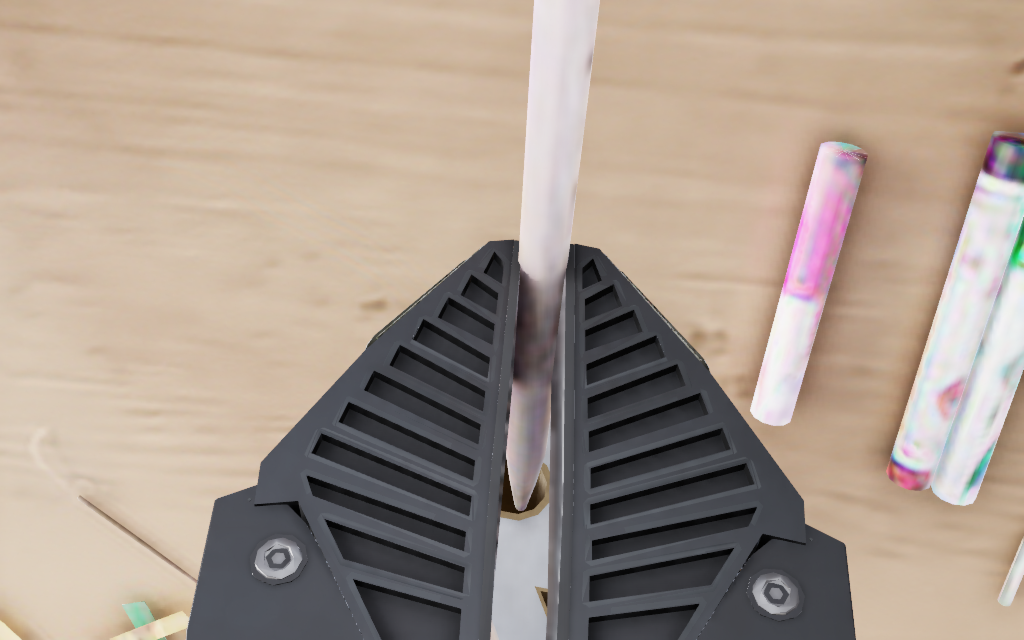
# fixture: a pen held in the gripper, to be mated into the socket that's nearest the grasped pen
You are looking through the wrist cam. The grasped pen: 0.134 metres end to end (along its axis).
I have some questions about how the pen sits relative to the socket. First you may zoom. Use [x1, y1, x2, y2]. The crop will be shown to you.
[440, 410, 670, 640]
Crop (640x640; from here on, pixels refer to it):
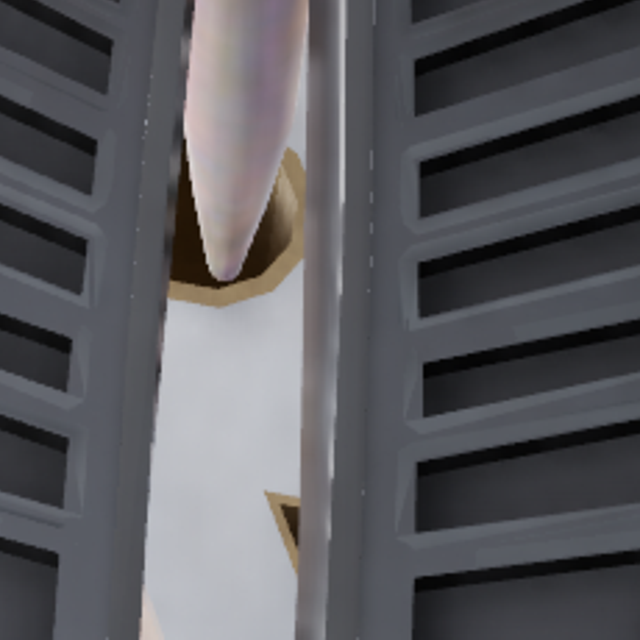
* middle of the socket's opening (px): (209, 207)
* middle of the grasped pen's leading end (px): (224, 266)
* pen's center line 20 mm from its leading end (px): (238, 122)
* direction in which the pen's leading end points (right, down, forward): [-0.03, 0.57, 0.82]

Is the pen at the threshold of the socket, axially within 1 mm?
no
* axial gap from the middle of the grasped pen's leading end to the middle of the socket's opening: 3.5 mm
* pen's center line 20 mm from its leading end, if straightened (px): (241, 121)
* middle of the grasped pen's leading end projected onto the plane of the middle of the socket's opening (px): (221, 289)

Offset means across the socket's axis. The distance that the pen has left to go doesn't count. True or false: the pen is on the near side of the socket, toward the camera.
True

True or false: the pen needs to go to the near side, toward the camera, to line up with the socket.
False

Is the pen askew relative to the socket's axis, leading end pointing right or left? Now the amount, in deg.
0.6° right
